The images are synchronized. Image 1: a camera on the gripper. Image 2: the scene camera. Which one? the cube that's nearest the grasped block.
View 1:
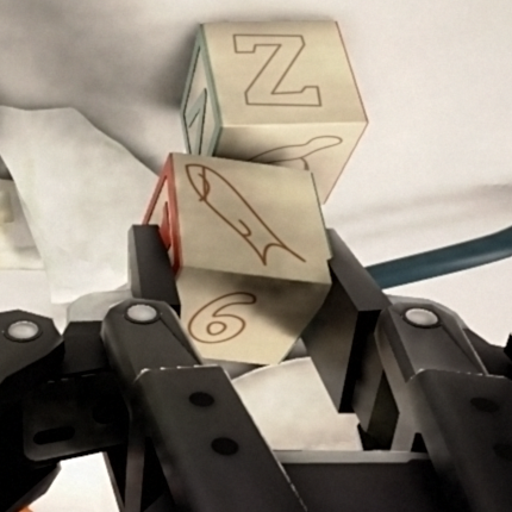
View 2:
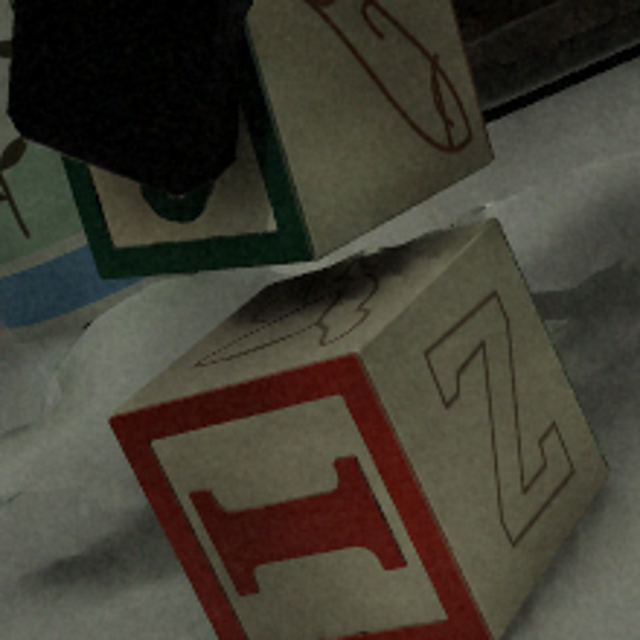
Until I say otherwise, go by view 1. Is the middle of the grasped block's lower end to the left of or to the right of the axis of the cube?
Left

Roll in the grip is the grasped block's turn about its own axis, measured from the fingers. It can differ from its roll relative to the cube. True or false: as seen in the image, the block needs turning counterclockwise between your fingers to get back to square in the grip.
True

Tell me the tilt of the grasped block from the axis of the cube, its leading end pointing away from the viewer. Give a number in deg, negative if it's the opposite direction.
8.6

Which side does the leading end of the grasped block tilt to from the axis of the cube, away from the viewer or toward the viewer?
Away

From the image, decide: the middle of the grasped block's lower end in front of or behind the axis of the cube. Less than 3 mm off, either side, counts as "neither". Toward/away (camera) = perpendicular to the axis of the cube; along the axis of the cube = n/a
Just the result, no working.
neither

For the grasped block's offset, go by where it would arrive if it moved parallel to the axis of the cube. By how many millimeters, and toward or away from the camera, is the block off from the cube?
0.9 mm away from the camera.

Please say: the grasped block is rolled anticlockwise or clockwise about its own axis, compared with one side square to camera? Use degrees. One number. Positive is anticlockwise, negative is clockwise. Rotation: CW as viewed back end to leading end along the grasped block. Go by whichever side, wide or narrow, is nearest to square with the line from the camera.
-23.9

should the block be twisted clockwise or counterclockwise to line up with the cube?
counterclockwise

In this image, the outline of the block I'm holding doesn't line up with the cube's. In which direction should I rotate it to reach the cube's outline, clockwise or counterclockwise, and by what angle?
Counterclockwise, 8.5°.
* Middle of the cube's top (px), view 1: (276, 169)
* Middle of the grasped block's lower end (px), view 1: (218, 208)
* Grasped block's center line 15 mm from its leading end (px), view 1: (225, 262)
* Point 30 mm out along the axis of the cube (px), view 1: (304, 291)
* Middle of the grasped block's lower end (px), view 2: (301, 221)
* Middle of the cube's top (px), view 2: (306, 312)
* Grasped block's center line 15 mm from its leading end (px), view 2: (259, 80)
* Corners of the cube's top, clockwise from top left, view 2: (101, 418), (268, 282), (499, 212), (355, 351)
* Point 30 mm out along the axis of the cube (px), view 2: (169, 25)
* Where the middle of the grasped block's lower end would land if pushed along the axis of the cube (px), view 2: (325, 272)
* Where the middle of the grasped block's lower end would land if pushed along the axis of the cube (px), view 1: (214, 186)
